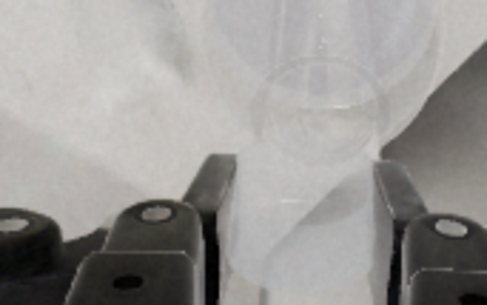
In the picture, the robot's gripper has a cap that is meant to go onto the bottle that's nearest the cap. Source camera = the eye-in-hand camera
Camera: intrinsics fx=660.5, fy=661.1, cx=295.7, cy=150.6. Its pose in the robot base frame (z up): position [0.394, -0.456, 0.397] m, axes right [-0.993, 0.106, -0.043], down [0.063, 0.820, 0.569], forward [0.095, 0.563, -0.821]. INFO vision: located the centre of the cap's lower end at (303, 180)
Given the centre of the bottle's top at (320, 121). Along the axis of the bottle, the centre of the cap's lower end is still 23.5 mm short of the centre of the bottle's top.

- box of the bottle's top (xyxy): [249, 58, 391, 178]
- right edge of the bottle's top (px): (391, 124)
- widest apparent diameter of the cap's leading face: 146 px
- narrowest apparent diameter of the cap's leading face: 97 px
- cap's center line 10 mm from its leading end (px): (301, 219)
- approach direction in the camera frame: [0.04, -0.57, 0.82]
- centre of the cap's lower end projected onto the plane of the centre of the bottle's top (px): (306, 119)
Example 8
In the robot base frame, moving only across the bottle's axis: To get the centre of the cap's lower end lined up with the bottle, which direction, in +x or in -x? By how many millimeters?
3 mm -x
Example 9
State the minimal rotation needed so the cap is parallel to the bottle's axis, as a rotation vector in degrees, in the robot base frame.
[11, -1, 0]
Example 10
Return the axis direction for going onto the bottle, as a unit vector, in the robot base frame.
[0.00, 0.00, -1.00]
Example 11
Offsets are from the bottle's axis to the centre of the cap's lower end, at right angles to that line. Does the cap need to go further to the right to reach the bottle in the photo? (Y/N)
Y
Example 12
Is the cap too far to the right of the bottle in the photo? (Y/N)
N
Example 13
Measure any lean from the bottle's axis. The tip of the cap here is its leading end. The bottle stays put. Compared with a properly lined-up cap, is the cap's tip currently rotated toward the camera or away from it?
The tip is rotated 11° toward the camera.
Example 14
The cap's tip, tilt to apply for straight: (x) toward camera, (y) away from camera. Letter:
y
